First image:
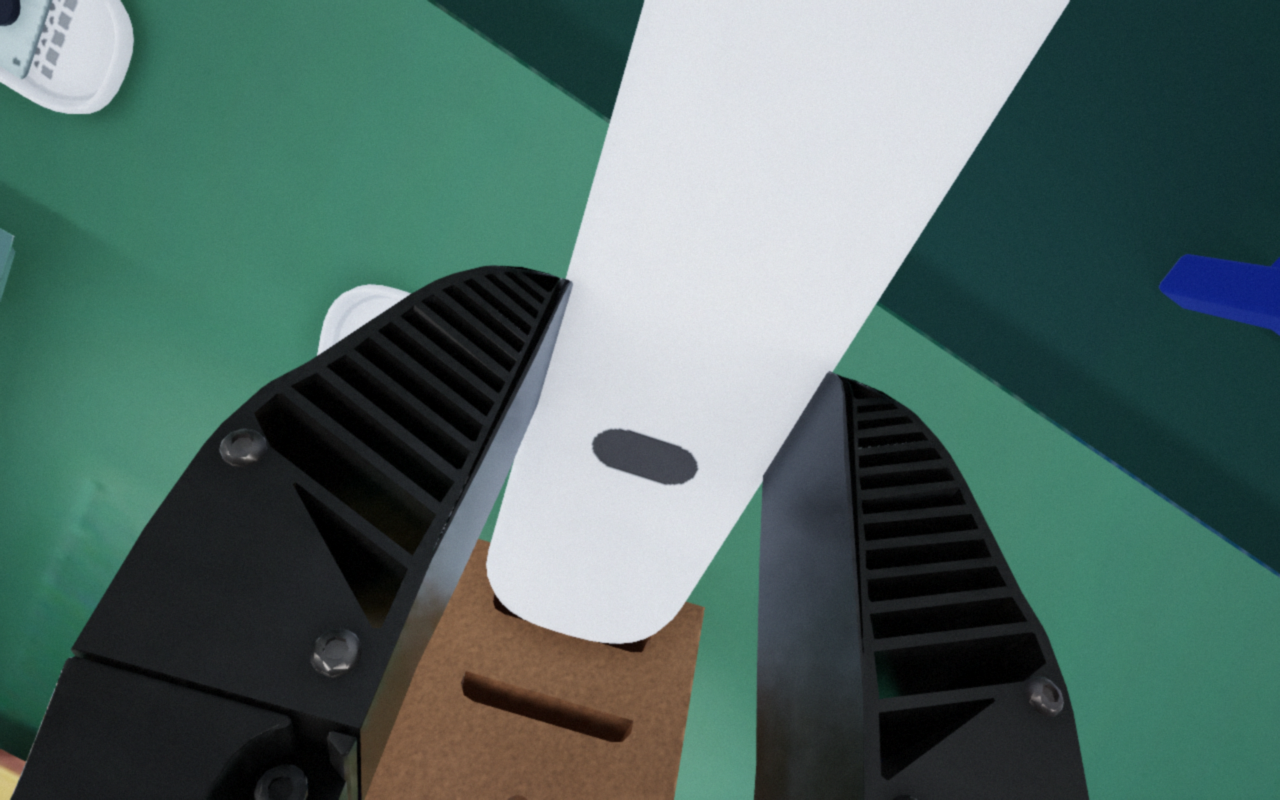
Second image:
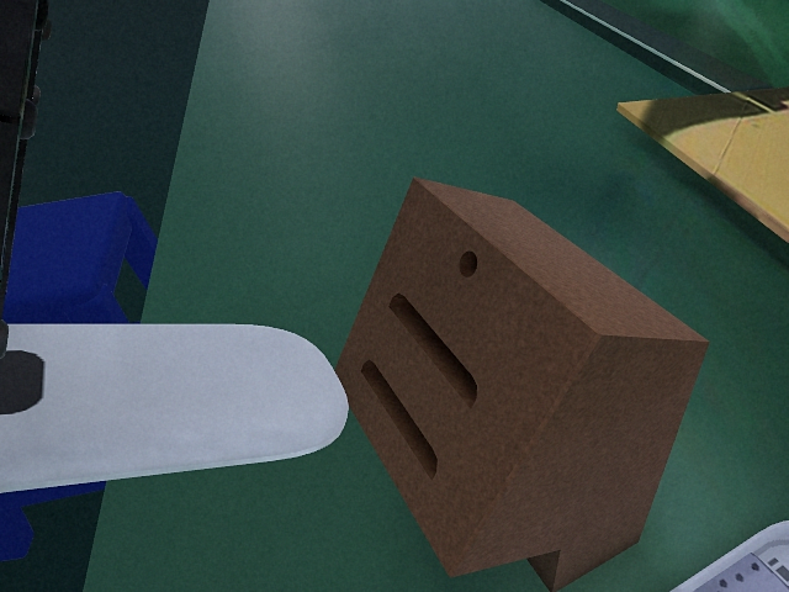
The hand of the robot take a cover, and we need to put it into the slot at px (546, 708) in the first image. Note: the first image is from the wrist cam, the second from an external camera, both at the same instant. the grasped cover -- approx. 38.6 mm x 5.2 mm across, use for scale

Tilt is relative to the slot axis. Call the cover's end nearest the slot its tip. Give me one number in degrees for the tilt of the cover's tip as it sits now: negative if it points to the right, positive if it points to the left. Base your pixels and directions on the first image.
+2°

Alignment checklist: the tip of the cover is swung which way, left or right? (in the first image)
left

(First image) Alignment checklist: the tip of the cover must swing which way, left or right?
right

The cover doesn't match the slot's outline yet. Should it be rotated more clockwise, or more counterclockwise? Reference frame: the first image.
It should be rotated more clockwise.

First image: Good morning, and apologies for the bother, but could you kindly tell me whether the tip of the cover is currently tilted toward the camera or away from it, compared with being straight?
Toward

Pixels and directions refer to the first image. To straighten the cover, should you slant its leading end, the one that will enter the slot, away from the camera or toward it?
away

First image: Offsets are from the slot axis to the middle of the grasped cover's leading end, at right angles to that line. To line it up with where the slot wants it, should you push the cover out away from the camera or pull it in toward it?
Pull in

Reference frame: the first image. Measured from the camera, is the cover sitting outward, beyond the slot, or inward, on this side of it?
Outward

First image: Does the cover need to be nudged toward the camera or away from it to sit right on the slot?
Toward it
